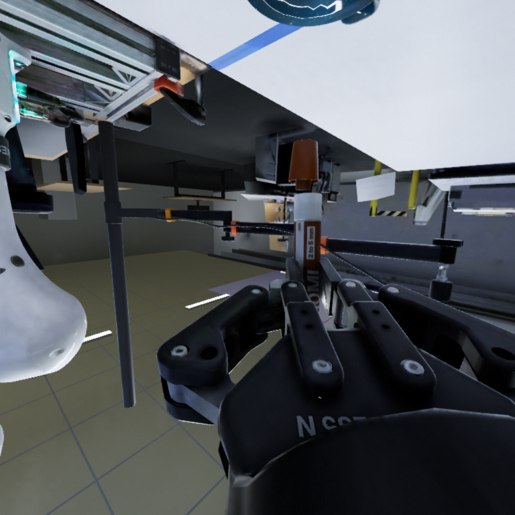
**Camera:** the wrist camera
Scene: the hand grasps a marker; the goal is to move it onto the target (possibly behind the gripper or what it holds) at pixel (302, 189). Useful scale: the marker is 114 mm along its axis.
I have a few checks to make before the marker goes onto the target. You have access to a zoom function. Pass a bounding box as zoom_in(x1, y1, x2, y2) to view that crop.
zoom_in(260, 150, 360, 250)
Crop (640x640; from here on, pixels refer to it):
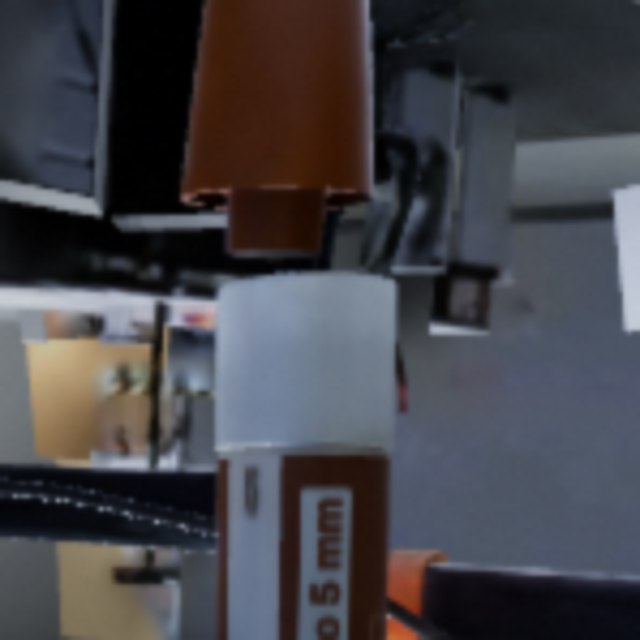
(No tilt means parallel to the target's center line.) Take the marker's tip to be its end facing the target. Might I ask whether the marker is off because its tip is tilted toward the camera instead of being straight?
No
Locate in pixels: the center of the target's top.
(273, 254)
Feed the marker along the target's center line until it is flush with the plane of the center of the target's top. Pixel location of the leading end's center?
(307, 258)
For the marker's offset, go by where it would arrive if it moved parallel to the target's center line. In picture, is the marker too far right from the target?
Yes
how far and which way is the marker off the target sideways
3 mm right
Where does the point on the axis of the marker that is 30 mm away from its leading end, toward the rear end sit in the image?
(301, 582)
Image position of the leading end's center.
(306, 285)
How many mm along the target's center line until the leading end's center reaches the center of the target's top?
3 mm
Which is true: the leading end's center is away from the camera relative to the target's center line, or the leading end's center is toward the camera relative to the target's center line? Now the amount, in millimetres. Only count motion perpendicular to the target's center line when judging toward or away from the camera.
Unclear from this view: somewhere between 2 mm toward and 18 mm away. A closer look or another angle would help.
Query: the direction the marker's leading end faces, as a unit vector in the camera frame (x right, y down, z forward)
[0.00, -1.00, -0.09]
